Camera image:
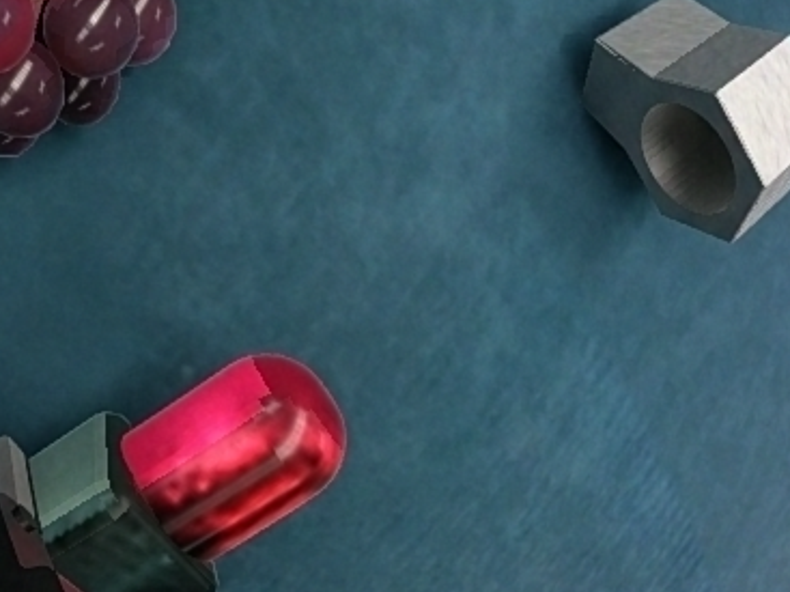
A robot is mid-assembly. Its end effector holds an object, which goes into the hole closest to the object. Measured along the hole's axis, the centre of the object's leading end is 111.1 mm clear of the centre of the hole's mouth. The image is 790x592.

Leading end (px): [328, 392]
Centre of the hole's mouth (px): [686, 159]
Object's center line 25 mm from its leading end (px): [222, 463]
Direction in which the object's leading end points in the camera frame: [0.82, -0.57, -0.07]
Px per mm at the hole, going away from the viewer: 2.5
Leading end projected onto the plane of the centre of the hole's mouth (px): [693, 131]
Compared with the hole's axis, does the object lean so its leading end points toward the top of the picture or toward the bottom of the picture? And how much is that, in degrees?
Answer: Up, 1 degree
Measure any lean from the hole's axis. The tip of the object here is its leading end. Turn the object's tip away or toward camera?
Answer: away
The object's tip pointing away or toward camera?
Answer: toward
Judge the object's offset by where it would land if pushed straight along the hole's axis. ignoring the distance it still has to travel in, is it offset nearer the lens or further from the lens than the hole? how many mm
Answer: nearer the lens, 8 mm
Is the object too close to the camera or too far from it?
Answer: Too close
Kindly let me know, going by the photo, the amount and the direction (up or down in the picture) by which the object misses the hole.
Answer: Up, 4 mm
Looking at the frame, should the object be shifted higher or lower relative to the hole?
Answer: Lower
